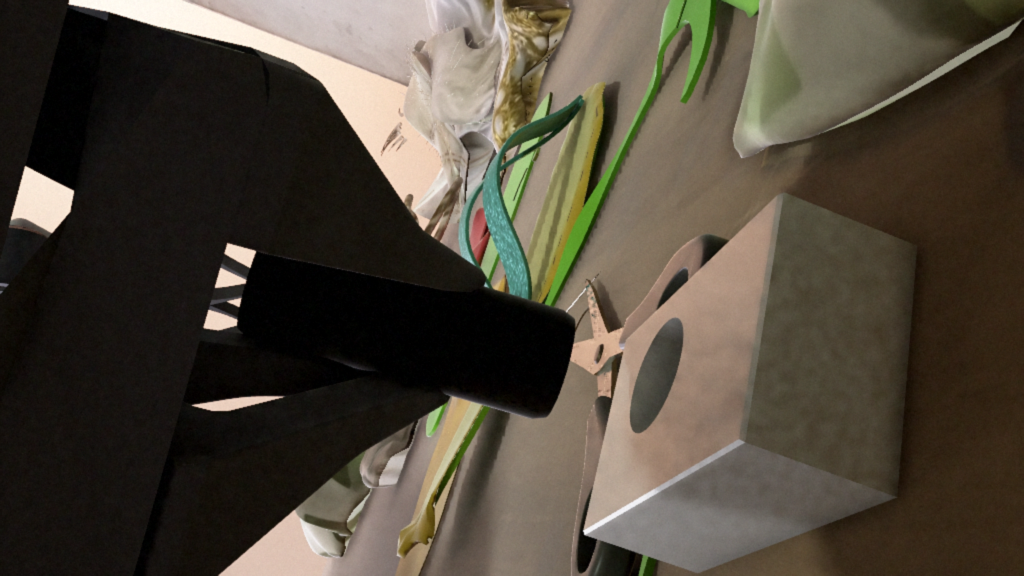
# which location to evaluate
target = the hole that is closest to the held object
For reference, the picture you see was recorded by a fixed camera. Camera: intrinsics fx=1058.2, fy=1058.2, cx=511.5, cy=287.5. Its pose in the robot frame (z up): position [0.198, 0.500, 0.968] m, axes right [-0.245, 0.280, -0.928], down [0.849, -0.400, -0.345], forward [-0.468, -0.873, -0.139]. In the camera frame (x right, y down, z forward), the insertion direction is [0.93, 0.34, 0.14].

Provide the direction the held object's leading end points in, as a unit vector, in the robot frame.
[-0.04, 0.06, -1.00]

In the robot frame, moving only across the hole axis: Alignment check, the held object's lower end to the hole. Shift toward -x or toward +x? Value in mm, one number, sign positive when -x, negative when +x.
3.2

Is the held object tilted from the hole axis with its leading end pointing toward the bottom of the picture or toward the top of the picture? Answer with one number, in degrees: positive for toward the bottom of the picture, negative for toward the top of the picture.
-4

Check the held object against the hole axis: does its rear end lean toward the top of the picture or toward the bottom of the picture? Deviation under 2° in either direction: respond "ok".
down

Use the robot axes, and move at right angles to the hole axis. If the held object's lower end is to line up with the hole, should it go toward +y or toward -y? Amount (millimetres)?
+y, 3.9 mm

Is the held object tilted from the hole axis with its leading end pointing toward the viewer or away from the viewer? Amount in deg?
toward, 2°

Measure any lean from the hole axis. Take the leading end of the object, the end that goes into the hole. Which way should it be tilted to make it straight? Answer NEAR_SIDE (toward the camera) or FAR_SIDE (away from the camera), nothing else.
FAR_SIDE

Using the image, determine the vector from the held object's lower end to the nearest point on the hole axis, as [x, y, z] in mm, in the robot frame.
[-3.2, 3.9, 0.0]

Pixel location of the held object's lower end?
x=558, y=367

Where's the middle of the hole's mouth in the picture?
x=655, y=375

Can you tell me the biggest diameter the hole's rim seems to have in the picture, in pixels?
122 px

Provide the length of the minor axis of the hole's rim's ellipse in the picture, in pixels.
36 px

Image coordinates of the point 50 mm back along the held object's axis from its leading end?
x=278, y=286

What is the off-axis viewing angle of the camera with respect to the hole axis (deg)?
73°

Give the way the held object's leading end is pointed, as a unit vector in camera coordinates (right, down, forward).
[0.95, 0.28, 0.11]

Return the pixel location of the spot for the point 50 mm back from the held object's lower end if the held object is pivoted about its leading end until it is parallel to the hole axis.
x=284, y=267

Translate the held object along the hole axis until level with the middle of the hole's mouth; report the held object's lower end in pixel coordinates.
x=643, y=398

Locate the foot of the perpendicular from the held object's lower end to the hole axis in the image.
x=569, y=343
